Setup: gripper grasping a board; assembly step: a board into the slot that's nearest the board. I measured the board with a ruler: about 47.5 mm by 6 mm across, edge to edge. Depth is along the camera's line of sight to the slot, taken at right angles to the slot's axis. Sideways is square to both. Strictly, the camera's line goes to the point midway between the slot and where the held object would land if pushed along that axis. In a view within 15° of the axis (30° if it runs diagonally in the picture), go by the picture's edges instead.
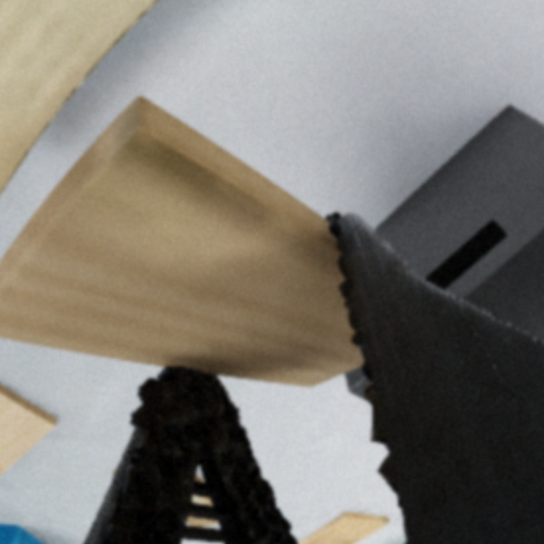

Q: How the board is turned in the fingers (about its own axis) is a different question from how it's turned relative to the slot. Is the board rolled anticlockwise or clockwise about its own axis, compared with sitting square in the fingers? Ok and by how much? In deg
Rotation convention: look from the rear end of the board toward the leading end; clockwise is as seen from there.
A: 11 degrees clockwise
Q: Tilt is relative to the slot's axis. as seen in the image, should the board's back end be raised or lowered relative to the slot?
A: it should be raised.
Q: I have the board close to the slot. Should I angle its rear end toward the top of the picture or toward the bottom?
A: Top
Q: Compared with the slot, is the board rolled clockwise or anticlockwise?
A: clockwise
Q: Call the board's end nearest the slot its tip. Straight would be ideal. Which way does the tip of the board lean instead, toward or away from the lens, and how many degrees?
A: Away from the lens, 26°
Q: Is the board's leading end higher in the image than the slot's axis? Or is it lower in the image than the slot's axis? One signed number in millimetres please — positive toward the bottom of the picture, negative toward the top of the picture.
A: 28.0
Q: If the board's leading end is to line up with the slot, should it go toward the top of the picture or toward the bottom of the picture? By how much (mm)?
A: 28.0 mm up
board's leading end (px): [374, 350]
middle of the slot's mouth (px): [437, 281]
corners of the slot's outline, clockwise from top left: [374, 321], [493, 218], [507, 235], [381, 342]
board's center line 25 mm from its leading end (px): [330, 336]
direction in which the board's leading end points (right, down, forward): [0.52, 0.20, 0.83]
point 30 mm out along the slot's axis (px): [373, 226]
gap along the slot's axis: 9.5 mm
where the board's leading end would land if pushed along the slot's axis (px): [394, 363]
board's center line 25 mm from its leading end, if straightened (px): [309, 310]
